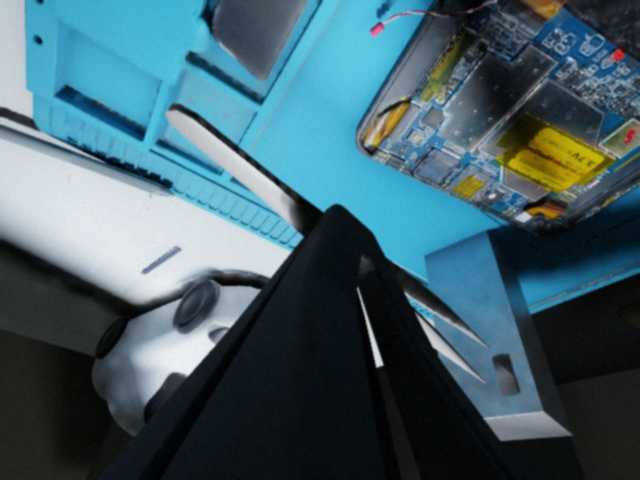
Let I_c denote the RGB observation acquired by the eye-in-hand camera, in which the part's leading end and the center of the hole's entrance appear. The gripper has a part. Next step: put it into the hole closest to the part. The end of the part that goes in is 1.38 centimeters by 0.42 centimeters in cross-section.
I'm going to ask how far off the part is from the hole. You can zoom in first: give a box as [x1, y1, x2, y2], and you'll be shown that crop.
[400, 310, 530, 440]
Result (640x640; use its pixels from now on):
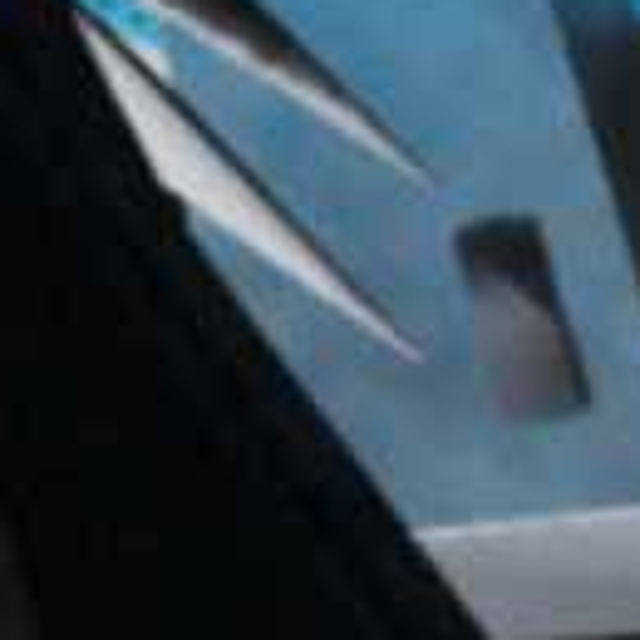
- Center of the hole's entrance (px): (518, 315)
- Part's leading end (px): (435, 273)
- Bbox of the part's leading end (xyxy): [424, 186, 446, 366]
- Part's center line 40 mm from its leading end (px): (176, 67)
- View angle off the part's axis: 27°
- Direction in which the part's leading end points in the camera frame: [0.68, 0.53, 0.52]
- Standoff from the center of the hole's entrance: 12.1 mm
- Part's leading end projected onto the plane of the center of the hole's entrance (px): (498, 325)
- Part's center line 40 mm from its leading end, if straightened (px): (175, 62)
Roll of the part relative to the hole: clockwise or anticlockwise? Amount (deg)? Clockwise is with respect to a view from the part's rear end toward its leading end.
Clockwise, 17°
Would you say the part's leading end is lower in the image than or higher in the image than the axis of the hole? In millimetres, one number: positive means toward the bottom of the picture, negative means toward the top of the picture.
0.3
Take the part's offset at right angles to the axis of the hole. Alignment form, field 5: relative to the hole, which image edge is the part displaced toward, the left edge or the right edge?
Left edge
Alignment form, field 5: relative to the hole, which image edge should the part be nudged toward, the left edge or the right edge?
Right edge
